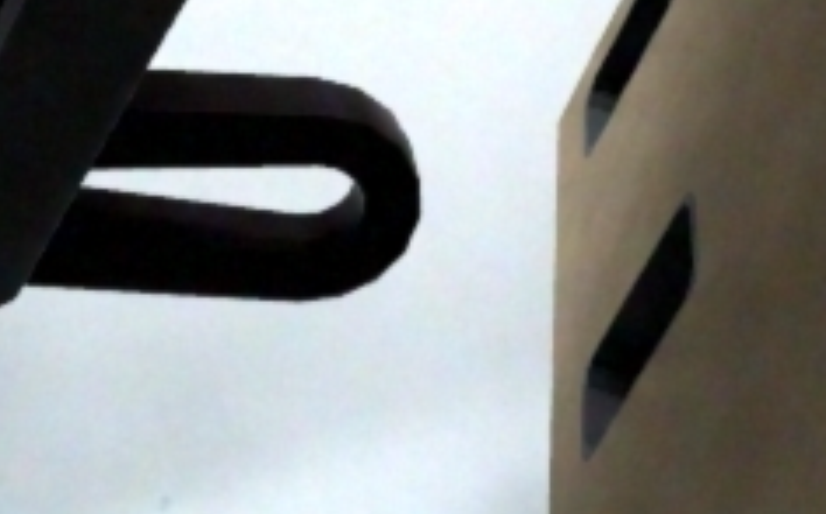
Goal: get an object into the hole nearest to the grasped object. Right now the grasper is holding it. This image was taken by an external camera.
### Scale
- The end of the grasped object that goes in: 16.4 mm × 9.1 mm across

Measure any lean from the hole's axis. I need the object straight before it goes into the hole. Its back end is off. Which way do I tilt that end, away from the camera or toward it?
Away from the camera.
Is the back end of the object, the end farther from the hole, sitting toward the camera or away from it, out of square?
Toward the camera
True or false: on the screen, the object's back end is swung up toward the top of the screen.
False
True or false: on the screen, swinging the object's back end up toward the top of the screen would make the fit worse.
False
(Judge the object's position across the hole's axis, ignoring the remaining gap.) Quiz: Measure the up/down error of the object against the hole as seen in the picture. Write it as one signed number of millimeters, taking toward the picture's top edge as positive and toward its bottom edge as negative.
+4.6 mm
